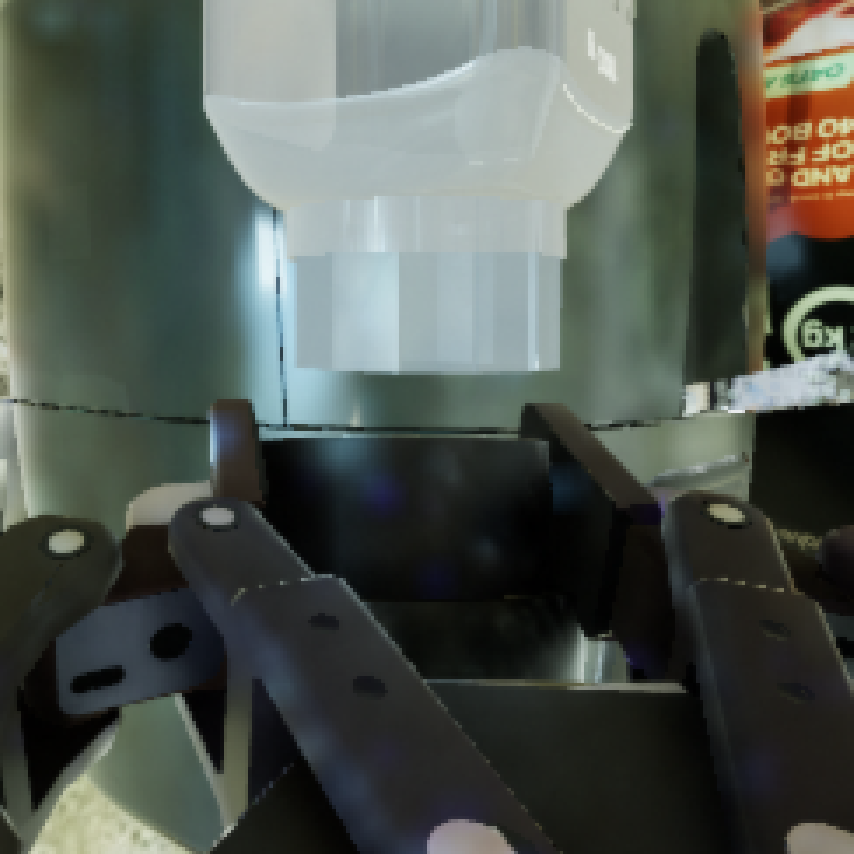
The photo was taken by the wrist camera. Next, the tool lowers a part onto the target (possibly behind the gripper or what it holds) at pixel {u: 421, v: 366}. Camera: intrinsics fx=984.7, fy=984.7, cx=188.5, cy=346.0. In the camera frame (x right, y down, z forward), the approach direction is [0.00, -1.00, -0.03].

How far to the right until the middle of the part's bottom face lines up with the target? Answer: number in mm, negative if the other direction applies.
+4.1

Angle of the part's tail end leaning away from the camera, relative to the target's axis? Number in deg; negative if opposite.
-10

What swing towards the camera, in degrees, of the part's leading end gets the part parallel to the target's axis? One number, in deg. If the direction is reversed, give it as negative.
+10

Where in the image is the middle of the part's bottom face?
(394, 441)

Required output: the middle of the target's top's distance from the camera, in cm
16.1 cm

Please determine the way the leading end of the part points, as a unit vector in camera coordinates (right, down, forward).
[0.00, -0.99, 0.15]

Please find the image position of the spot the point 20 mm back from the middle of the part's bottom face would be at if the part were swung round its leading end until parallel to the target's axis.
(394, 564)

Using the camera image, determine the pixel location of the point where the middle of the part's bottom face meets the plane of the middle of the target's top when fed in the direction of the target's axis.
(394, 365)
